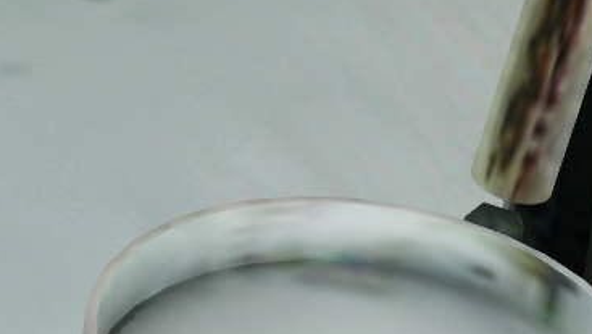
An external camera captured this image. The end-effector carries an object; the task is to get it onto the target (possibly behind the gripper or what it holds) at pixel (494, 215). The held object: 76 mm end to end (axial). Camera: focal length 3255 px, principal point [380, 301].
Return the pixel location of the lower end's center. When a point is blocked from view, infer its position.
[511, 181]
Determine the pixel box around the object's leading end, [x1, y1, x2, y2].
[471, 159, 551, 204]
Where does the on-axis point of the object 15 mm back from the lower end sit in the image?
[539, 94]
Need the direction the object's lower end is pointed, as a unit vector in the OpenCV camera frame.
[-0.25, 0.83, 0.50]
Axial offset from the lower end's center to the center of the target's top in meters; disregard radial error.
0.0047 m
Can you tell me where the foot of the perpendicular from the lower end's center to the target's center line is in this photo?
[498, 188]
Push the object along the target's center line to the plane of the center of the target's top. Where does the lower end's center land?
[506, 209]
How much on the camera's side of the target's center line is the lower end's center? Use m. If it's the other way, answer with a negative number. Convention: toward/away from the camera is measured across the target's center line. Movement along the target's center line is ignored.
-0.0026
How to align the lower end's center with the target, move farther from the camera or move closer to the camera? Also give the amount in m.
0.0026 m closer
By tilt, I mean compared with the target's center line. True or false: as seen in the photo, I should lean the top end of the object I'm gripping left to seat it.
True
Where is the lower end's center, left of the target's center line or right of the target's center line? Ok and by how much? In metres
0.0016 m right
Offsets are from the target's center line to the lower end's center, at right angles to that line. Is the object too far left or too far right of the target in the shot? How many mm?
Right, 1.6 mm
